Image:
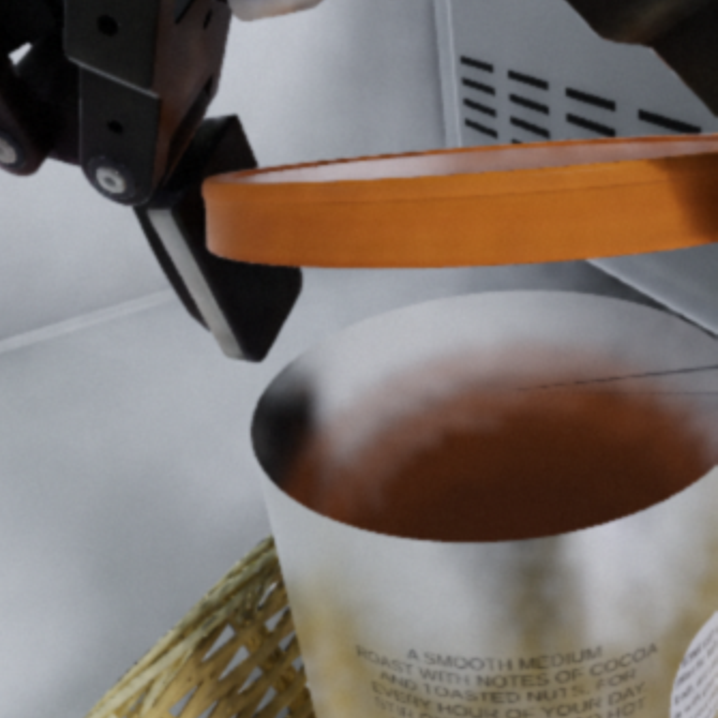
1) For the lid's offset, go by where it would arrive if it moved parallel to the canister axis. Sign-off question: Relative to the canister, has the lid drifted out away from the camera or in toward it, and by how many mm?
Out away from the camera, 4 mm
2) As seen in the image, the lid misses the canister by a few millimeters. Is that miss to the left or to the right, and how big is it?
To the right, 1 mm
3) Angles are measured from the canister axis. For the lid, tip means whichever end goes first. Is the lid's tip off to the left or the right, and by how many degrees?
The left, 5°
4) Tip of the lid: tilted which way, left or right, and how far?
5° to the left
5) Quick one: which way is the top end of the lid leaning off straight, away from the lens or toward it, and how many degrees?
Away from the lens, 15°
